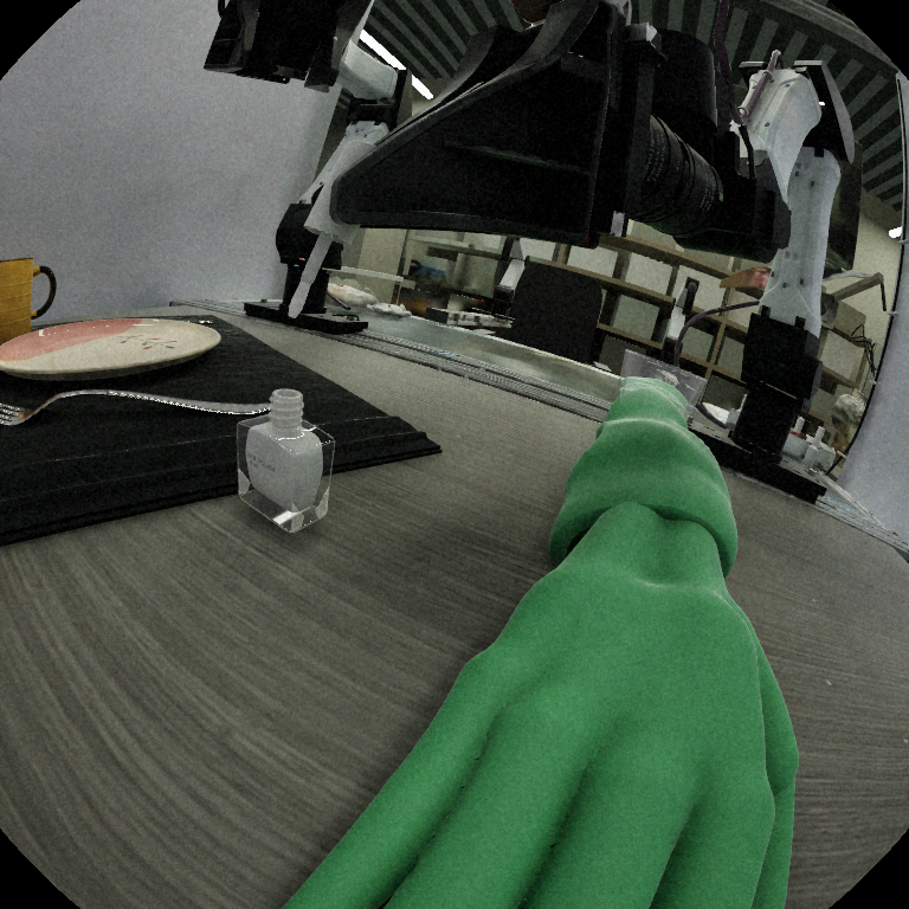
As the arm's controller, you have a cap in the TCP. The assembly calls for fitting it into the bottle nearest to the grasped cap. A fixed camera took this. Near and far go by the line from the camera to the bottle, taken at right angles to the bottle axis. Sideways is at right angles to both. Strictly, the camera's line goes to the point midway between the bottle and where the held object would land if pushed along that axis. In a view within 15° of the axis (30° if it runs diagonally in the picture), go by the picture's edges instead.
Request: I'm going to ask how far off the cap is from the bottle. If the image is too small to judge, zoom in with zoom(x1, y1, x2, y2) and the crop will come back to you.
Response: zoom(170, 230, 430, 490)
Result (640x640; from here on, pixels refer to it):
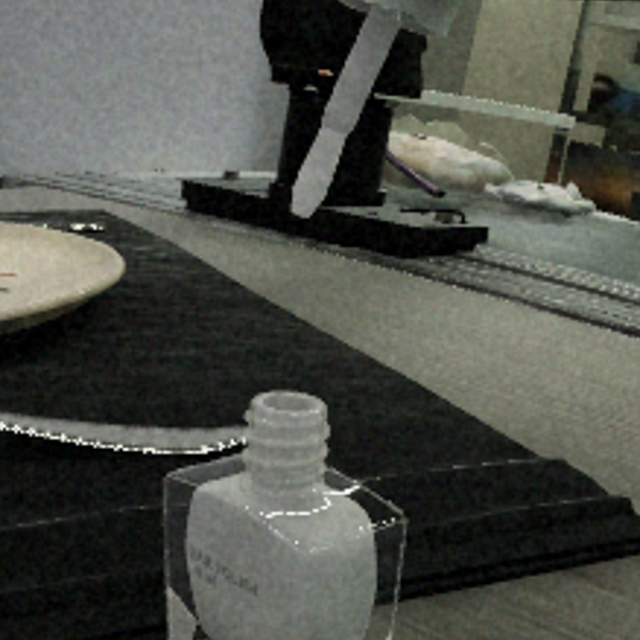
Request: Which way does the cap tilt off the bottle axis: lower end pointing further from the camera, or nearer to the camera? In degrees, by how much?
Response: Nearer, 1°
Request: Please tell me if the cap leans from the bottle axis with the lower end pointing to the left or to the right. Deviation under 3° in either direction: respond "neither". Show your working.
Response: Lower end at [299, 215]
20 mm back along its center line: [362, 67]
If it were straight, that would be at [326, 57]
The difference has a component of 37.7 px to the right
At about 8.02 px/mm, that's 37.7 / 8.02 = 4.7 mm
Its back end leans asin(4.7 / 20) = 14° that way, so its lower end points to the left
=> Left
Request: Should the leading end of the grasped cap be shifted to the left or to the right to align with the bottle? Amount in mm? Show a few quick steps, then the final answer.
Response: Lower end at [299, 215], bottle at [289, 401]
Gap along the axis ≈ 25.2 mm
Pushed straight in, it lands at [277, 405]
Its miss has a component of 10.9 px to the left
Scale that way ≈ 7.38 px/mm
Offset = 10.9 / 7.38 = 1.5 mm
=> Right, 1.5 mm
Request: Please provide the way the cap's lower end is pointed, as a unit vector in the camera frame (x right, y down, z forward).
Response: [-0.42, 0.87, 0.25]
